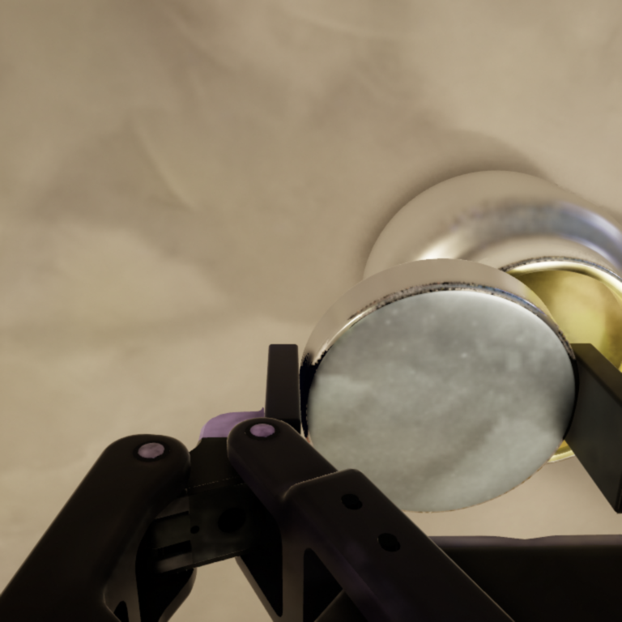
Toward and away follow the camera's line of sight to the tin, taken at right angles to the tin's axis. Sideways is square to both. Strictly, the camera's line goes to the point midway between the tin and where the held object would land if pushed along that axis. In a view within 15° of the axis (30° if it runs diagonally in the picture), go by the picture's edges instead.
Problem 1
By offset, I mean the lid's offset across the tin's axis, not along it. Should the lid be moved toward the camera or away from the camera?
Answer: away from the camera

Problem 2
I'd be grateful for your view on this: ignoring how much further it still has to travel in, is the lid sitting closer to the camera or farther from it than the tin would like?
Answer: closer

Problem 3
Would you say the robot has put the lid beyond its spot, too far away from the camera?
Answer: No

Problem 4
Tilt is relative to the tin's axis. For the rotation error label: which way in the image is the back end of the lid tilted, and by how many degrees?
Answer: Left, 3.4°

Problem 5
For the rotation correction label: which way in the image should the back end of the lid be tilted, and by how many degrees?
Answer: Right, 3.4°

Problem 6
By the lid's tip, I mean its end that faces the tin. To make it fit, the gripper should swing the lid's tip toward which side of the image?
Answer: Left

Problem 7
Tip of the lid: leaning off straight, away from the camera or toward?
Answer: Toward

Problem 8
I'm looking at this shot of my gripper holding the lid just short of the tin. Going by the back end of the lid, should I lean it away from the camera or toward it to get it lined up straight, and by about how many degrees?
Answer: Toward the camera, 5.5°

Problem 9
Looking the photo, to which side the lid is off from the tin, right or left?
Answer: Left

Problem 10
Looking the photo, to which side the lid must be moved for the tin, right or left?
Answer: Right

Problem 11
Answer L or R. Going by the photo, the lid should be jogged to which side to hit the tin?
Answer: R
